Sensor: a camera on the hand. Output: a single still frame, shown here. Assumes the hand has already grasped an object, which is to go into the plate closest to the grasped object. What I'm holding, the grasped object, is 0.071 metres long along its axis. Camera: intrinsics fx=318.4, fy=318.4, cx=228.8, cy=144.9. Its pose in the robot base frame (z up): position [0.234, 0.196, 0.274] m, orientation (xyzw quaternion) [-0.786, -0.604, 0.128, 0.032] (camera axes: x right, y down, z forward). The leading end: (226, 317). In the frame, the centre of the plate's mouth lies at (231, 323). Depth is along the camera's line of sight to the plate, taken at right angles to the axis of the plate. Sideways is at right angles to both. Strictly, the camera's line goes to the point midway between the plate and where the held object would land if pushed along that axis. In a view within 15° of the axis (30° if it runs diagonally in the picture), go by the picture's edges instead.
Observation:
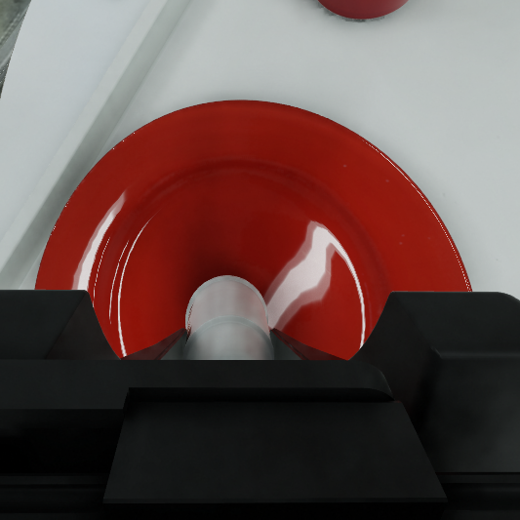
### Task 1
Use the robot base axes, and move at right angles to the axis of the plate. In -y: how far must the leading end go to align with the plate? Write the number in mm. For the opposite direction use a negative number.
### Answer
0.0

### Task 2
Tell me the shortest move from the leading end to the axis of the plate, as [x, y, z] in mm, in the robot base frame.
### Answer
[5.6, 0.0, 0.0]
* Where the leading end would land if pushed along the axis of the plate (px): (229, 313)
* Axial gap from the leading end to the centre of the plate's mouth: 8.0 mm

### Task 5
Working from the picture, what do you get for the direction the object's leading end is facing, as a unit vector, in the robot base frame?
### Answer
[-0.13, -0.16, -0.98]

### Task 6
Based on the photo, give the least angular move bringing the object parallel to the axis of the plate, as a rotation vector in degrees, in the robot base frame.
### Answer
[9, -7, 0]
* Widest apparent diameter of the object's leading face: 87 px
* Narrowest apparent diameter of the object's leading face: 81 px
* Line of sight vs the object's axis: 21°

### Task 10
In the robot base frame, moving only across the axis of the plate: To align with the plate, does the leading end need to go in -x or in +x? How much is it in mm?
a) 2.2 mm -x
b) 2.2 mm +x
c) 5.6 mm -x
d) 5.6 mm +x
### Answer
d
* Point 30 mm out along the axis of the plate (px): (221, 344)
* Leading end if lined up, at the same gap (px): (229, 328)
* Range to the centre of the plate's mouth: 21.1 cm
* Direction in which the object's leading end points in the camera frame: [-0.03, 0.13, 0.99]
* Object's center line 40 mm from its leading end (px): (228, 355)
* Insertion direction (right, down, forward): [0.16, 0.21, 0.97]

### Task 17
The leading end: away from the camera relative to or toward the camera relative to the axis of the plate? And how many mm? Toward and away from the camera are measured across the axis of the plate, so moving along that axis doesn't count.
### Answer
Toward, 4.2 mm
